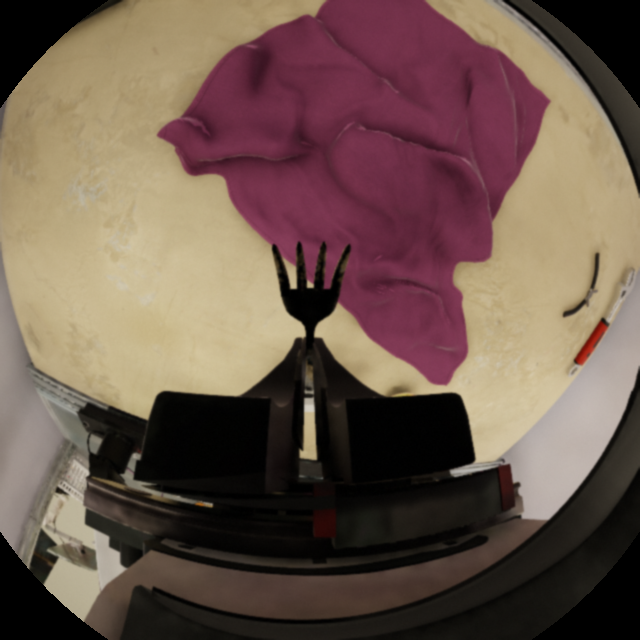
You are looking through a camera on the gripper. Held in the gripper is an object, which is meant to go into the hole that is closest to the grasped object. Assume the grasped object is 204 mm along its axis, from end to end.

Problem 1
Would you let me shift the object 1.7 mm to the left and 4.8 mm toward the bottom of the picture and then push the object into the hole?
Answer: No. Tilt the object's tail end 3 deg toward the top of the picture, pivoting on its leading end. Then make that move, and push it straight in.
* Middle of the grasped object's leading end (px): (309, 390)
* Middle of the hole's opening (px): (307, 395)
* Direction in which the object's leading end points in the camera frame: [-0.04, 0.46, 0.89]
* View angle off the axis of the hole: 14 deg
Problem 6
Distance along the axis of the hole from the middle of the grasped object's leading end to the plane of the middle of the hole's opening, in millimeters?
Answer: Unclear when looking along the axis: about 0 to 6 mm. A side view would settle it.
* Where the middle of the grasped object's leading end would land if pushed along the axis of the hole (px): (309, 390)
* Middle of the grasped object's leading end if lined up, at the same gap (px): (307, 395)
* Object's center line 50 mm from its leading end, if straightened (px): (310, 374)
